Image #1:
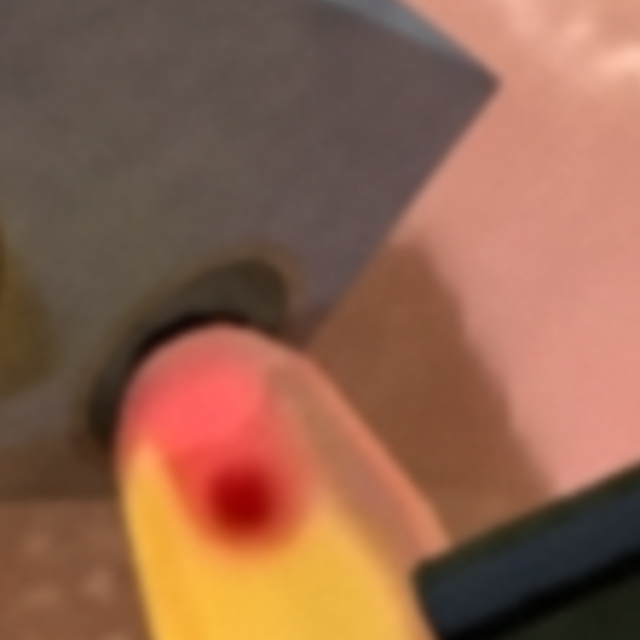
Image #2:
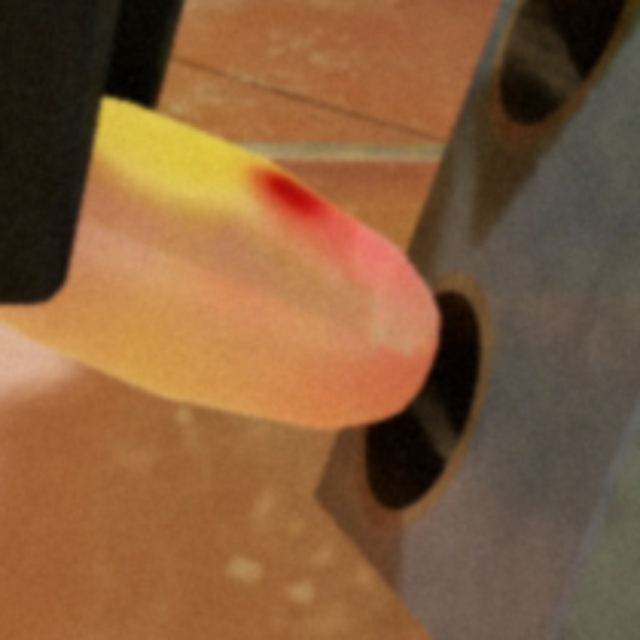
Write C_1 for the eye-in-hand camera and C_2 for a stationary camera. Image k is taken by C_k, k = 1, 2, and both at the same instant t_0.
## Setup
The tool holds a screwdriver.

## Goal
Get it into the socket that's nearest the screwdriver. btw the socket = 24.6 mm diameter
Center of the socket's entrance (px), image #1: (190, 360)
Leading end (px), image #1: (184, 348)
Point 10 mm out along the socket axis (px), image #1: (252, 426)
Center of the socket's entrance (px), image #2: (419, 398)
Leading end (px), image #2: (429, 366)
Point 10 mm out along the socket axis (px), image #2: (337, 370)
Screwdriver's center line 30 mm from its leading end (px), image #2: (171, 259)
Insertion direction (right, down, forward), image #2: [0.91, 0.34, 0.23]
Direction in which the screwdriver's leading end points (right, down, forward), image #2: [0.92, 0.38, -0.06]
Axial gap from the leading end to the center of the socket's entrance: 1.0 mm
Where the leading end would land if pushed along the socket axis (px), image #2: (438, 369)
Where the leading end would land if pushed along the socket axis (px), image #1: (177, 341)
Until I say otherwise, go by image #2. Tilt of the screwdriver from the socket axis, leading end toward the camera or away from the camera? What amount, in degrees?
Toward, 17 degrees
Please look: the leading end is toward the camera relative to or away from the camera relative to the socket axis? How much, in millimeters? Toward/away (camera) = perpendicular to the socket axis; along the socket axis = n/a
Toward, 2.4 mm
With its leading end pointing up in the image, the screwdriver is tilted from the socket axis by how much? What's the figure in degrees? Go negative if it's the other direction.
-4
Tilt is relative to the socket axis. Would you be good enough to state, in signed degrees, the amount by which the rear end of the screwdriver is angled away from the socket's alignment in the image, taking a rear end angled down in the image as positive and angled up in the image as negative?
-4°
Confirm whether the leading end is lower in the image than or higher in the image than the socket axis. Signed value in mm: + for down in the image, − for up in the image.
-3.6
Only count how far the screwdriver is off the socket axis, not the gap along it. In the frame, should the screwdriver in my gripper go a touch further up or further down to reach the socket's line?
down
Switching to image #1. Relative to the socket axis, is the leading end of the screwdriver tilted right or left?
Right
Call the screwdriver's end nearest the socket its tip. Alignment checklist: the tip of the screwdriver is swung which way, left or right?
right
